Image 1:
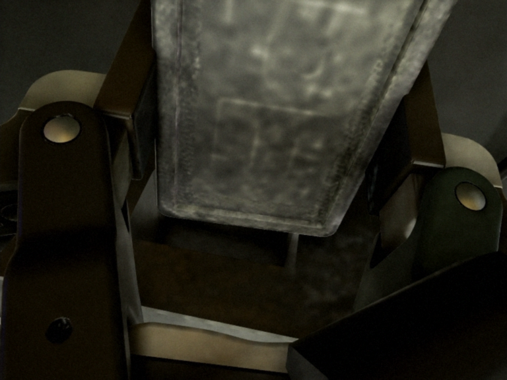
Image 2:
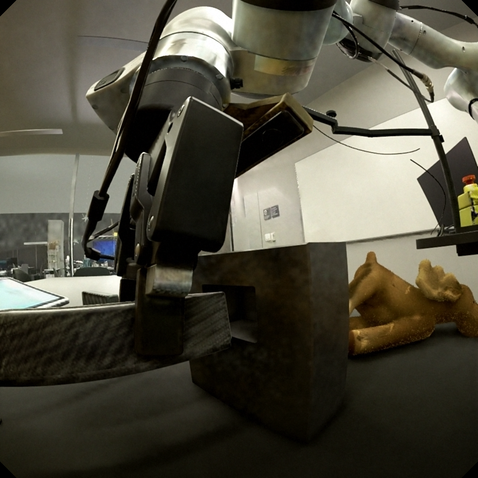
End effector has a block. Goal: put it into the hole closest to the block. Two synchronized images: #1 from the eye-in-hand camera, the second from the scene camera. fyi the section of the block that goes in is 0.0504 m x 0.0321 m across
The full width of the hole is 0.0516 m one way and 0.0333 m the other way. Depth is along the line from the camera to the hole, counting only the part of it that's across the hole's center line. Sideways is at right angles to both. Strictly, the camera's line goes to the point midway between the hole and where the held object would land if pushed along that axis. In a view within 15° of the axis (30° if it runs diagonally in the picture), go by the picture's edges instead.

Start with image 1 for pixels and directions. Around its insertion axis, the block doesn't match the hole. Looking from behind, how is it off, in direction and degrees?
Counter-clockwise by 6°
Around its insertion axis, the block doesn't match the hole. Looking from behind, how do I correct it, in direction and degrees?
Clockwise by 6°
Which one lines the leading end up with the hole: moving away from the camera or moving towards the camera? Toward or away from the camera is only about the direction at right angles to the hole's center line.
towards
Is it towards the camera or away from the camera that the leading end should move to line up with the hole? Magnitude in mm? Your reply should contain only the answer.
2 mm towards
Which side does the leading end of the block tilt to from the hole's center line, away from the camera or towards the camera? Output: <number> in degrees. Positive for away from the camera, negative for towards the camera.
0
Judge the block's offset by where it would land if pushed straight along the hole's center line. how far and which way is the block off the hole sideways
9 mm right
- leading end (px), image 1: (249, 189)
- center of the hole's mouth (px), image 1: (219, 210)
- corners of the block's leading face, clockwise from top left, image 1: (180, 143), (323, 166), (329, 241), (159, 217)
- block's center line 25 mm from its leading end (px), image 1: (264, 125)
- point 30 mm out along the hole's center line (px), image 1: (224, 138)
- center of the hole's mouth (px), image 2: (226, 310)
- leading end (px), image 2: (207, 316)
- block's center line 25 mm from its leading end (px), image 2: (171, 324)
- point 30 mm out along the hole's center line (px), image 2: (184, 320)
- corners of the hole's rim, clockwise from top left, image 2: (201, 283), (255, 286), (258, 344), (205, 327)
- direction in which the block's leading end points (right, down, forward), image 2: [0.77, 0.00, 0.64]
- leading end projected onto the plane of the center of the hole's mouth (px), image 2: (219, 313)
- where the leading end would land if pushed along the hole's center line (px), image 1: (247, 207)
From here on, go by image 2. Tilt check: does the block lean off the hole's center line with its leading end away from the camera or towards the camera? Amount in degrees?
3° towards
